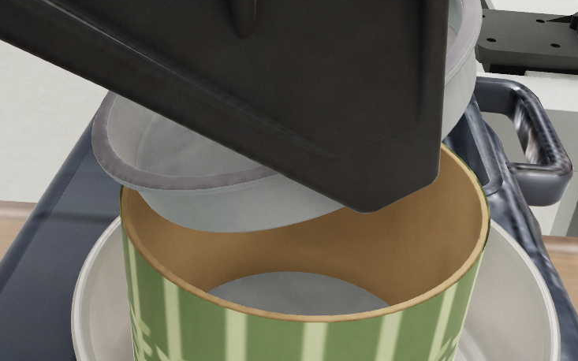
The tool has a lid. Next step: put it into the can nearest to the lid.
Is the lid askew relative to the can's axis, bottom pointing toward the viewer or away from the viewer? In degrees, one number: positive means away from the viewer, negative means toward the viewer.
4

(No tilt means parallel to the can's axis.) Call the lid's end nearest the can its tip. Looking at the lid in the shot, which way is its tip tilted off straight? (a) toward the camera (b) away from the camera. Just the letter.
b

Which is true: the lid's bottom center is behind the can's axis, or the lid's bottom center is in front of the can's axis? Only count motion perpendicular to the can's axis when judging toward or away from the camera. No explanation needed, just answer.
behind

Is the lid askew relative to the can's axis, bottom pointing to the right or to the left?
right

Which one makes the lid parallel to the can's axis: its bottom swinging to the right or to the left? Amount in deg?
left, 23°
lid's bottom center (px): (301,106)
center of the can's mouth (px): (309,186)
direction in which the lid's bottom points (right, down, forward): [0.31, 0.77, 0.56]
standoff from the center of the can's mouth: 14.2 mm
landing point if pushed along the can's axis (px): (297,176)
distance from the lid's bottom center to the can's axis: 3.8 mm
